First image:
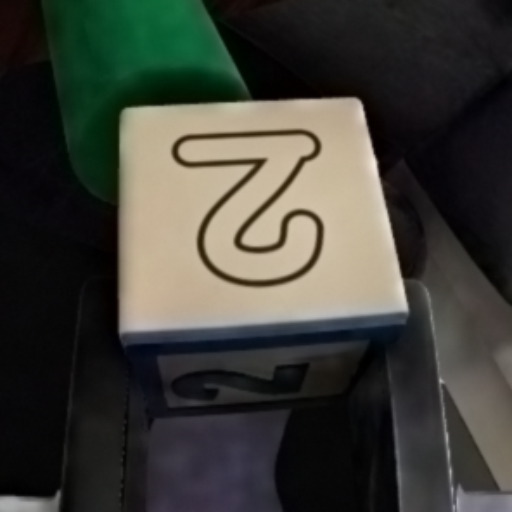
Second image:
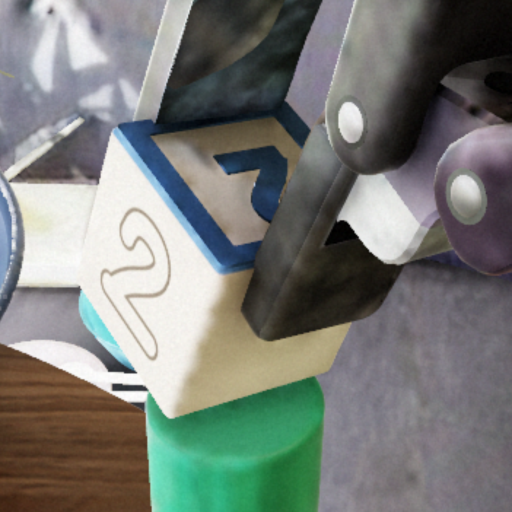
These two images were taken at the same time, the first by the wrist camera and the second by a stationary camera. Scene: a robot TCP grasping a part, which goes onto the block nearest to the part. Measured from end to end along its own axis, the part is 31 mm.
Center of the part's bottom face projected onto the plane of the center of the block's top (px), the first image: [220, 129]
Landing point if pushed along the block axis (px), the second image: [203, 368]
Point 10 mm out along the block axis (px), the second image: [233, 349]
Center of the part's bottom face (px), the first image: [238, 168]
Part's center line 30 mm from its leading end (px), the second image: [253, 181]
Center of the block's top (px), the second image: [234, 396]
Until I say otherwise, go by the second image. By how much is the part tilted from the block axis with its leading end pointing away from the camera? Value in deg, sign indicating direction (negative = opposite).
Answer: +6
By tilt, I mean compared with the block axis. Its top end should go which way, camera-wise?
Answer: Away from the camera.
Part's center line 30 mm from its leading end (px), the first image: [259, 372]
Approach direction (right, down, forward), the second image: [0.00, 0.75, 0.67]
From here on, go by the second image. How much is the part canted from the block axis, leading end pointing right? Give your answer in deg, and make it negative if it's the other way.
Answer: -16
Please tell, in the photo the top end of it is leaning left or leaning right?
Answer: right
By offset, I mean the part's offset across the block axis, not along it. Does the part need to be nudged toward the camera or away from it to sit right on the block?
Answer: Toward it
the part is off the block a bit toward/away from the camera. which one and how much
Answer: away, 7 mm
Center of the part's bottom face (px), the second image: [202, 327]
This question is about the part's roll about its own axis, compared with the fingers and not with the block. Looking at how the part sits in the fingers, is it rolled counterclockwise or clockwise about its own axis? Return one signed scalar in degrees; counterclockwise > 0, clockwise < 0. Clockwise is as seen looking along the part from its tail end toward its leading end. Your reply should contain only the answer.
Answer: +1
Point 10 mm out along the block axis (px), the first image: [183, 190]
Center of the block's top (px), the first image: [166, 144]
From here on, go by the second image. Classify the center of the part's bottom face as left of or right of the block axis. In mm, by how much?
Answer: Left, 5 mm
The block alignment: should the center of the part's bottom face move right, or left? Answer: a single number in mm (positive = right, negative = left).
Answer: +5
